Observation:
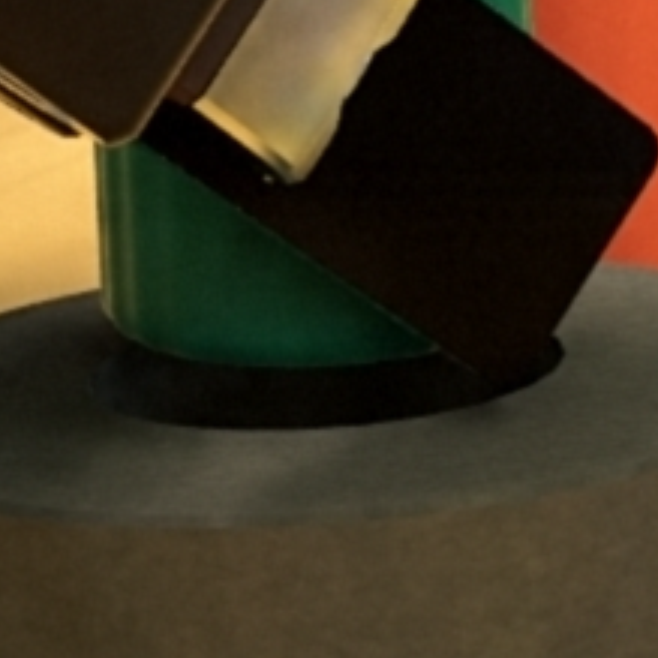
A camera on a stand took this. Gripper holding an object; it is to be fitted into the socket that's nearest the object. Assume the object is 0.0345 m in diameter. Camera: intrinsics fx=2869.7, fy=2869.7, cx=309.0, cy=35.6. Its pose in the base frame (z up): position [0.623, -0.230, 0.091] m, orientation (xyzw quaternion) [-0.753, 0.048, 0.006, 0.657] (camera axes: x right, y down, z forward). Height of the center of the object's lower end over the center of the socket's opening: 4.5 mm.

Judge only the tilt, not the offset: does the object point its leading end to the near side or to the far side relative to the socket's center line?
Far side
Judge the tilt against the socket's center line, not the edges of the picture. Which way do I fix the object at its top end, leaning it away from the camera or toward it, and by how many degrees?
Away from the camera, 3°
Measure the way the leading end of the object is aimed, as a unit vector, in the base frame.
[-0.01, 0.06, -1.00]
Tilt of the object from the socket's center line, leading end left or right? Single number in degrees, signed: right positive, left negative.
-1
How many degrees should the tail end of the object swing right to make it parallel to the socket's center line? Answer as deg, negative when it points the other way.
-1
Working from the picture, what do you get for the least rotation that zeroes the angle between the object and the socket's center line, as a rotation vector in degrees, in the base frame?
[-3, -1, 0]
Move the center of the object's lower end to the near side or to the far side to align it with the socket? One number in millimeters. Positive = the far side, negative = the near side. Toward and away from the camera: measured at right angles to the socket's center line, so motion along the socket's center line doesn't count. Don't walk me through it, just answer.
-0.3
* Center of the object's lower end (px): [325, 305]
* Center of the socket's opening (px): [325, 363]
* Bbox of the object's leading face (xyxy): [104, 245, 548, 374]
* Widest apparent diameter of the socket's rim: 481 px
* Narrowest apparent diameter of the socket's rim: 121 px
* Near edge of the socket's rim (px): [330, 428]
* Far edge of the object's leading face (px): [321, 246]
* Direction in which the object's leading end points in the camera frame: [0.05, 0.98, 0.19]
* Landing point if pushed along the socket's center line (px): [329, 362]
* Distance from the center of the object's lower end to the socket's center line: 0.5 mm
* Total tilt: 3°
